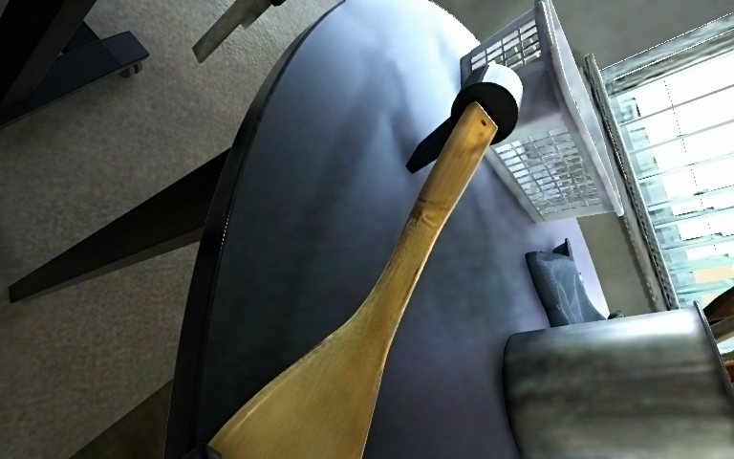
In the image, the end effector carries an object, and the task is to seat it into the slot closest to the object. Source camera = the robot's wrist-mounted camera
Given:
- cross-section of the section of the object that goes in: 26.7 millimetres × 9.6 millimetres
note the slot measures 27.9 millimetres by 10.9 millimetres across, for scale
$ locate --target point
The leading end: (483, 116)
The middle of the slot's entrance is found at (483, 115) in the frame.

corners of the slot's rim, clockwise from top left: (464, 105), (477, 95), (502, 126), (489, 135)
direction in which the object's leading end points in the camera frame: [0.43, -0.66, 0.62]
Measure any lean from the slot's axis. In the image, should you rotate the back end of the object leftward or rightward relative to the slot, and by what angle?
Rightward, 4°
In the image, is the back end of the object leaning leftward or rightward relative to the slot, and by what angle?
Leftward, 4°
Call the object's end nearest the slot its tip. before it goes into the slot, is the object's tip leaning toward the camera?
yes
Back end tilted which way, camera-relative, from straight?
Away from the camera.
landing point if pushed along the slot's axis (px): (483, 115)
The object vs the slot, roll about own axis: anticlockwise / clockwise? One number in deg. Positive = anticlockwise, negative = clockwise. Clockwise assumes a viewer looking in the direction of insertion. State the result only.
-1
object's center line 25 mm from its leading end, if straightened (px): (477, 130)
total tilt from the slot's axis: 10°
